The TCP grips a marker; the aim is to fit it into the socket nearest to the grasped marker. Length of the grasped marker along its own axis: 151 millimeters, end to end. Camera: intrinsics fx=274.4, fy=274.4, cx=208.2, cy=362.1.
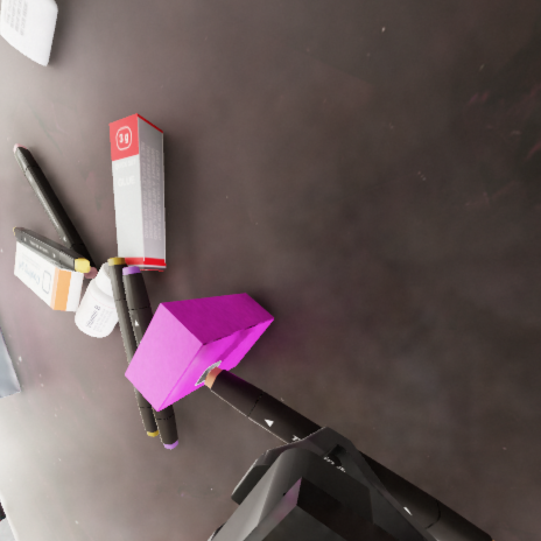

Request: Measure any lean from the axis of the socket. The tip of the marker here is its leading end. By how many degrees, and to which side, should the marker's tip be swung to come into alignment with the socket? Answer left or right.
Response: 12 degrees, right
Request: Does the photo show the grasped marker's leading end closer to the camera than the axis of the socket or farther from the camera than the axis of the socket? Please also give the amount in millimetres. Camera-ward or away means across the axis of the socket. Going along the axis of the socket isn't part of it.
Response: Hard to tell from this view: somewhere between 8 mm closer and 6 mm farther. I'd look again from closer, or from another side.
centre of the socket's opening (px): (208, 373)
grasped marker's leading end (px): (209, 374)
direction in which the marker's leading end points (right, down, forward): [-0.82, -0.52, 0.23]
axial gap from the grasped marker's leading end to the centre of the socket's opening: 2 mm
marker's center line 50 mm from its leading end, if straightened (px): (276, 441)
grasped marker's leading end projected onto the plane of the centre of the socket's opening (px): (207, 372)
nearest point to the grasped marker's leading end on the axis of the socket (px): (210, 375)
